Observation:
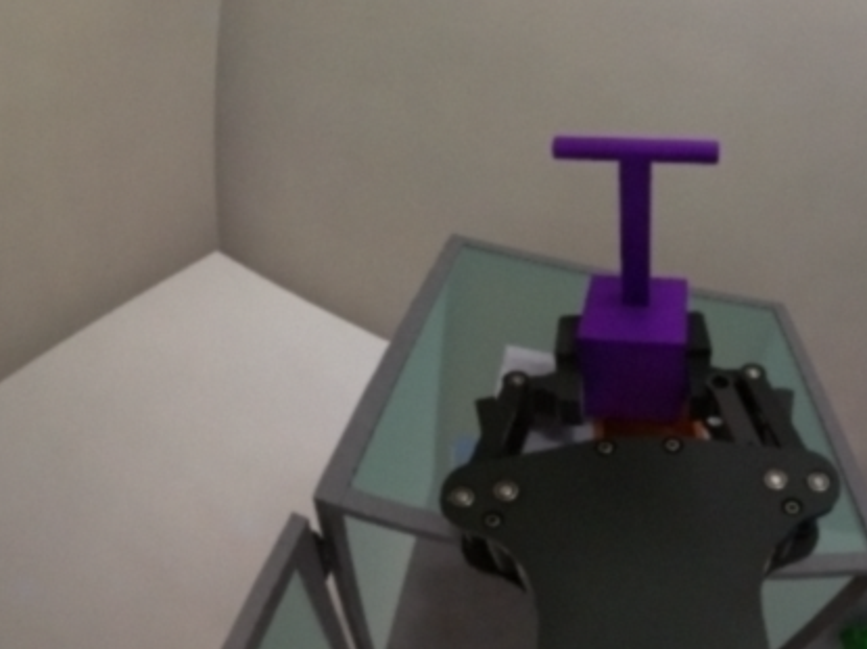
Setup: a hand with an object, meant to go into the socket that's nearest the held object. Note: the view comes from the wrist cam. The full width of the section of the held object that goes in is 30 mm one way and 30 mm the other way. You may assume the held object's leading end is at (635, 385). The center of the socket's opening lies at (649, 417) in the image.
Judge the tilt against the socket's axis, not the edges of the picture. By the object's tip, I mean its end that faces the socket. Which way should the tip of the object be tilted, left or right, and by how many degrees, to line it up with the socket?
Left, 12.9 degrees
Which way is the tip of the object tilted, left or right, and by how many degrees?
Right, 12.9 degrees
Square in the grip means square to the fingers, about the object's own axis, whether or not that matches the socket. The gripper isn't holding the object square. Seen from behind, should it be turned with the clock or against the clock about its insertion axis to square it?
It should be turned against the clock.
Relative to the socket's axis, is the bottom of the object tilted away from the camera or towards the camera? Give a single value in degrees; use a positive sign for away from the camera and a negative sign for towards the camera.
9.6
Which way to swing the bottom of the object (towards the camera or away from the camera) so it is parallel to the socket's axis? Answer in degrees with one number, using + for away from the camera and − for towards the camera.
-9.6
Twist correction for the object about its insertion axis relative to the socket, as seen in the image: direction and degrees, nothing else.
counterclockwise 7.3°
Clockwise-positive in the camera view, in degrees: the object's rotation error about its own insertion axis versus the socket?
7.3°
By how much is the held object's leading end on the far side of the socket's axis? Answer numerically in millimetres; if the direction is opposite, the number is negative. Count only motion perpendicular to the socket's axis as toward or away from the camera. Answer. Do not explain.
5.4
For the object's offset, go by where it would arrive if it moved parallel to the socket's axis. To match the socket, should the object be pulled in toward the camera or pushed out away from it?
Pulled in
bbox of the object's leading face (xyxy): [583, 351, 682, 422]
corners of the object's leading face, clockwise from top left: (596, 351), (682, 356), (680, 422), (583, 416)
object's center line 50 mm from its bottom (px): (635, 261)
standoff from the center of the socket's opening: 6.8 mm
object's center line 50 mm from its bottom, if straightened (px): (680, 256)
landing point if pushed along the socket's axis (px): (630, 399)
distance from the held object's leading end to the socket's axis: 9.4 mm
